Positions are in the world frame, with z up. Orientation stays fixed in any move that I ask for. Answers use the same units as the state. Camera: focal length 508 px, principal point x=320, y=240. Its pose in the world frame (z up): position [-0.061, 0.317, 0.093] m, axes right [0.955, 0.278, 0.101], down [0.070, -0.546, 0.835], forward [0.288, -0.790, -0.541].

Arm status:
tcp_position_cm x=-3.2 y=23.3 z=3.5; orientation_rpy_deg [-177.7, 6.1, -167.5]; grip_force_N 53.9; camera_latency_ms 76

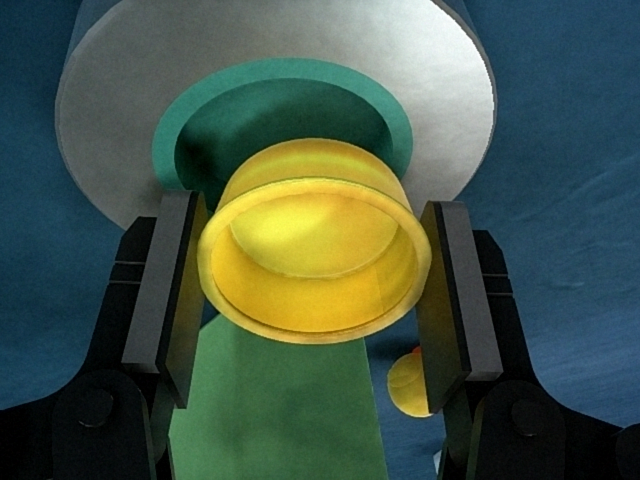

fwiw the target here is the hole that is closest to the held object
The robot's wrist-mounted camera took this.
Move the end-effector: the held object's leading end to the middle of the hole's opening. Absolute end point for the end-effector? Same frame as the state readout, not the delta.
x=-4.0 y=24.2 z=3.0
